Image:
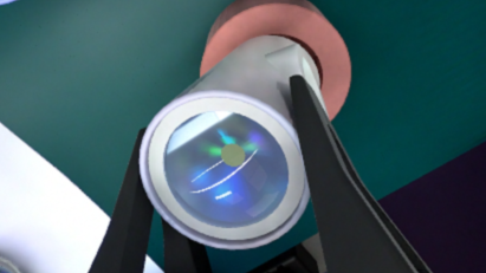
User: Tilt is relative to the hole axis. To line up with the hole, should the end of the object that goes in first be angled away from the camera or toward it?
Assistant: toward
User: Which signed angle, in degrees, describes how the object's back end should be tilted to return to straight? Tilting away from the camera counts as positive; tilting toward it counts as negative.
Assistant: +9°
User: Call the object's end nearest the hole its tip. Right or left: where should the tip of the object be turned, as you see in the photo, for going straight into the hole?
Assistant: left
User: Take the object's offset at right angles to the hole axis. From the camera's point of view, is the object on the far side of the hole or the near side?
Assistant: The near side
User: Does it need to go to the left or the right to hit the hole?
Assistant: right
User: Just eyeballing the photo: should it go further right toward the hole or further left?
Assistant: It should go further right.
